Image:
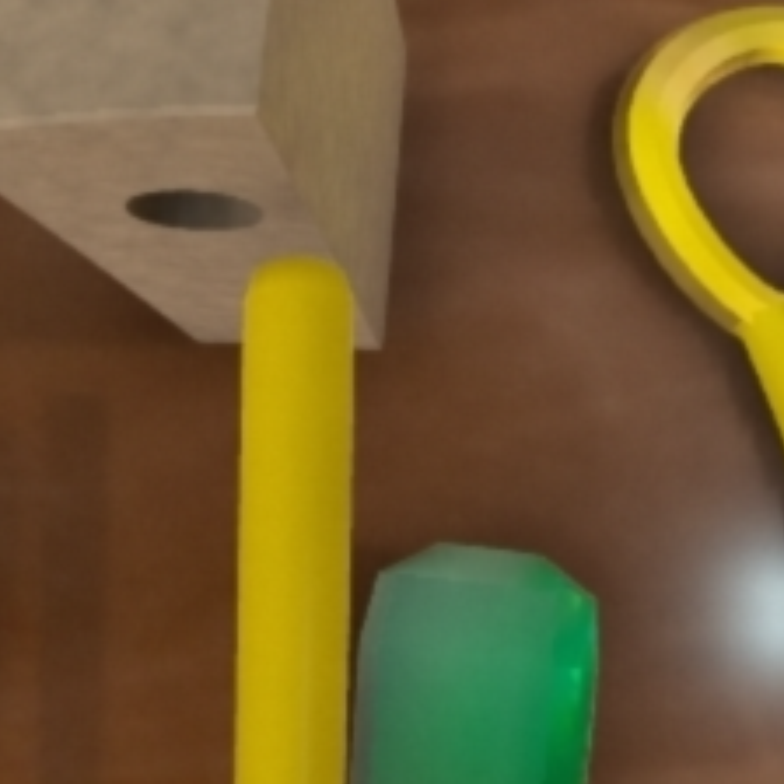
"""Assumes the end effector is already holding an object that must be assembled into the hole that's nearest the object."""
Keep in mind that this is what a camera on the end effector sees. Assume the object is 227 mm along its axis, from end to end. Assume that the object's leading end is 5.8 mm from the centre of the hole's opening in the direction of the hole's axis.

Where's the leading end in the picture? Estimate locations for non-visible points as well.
[299, 264]

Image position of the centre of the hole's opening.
[194, 211]

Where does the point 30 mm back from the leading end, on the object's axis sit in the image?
[287, 657]

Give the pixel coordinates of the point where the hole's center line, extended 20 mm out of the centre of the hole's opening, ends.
[172, 446]

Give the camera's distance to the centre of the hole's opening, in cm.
9.6 cm

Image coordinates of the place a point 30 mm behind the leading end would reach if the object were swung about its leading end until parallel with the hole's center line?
[265, 655]

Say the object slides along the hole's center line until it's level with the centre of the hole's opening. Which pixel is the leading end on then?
[306, 193]

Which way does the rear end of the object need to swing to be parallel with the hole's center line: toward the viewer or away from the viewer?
Away

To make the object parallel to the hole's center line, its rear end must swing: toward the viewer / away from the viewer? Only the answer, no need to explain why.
Away

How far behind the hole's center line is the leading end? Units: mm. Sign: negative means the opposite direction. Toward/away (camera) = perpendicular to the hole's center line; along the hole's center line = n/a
-6.8

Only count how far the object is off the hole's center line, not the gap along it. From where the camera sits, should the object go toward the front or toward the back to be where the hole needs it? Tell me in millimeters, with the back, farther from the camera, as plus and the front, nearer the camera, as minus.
+6.8 mm

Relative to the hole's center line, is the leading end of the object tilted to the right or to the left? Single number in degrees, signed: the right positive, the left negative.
-3
